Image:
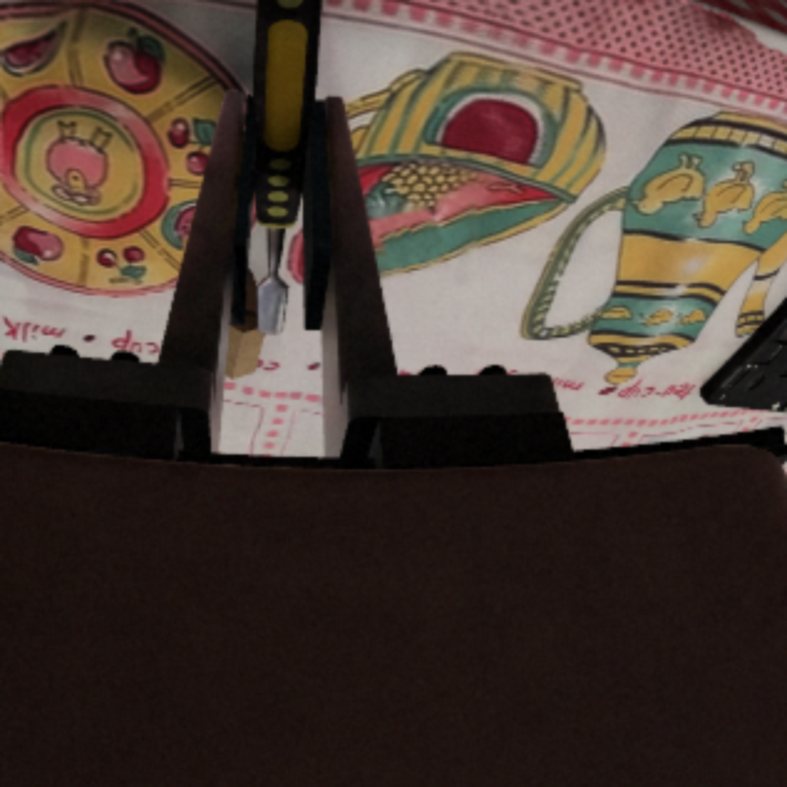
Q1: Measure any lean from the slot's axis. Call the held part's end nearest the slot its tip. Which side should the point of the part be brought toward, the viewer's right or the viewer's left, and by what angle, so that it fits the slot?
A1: The viewer's left, 7.0°
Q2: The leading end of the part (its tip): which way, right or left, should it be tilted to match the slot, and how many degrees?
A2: Left, 7.0°
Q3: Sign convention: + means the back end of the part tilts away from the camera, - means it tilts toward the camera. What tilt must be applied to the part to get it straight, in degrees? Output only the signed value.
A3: +5.9
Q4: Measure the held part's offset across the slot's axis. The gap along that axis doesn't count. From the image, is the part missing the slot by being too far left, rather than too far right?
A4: No
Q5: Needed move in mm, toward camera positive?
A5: -6.4 mm
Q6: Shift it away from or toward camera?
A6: Away
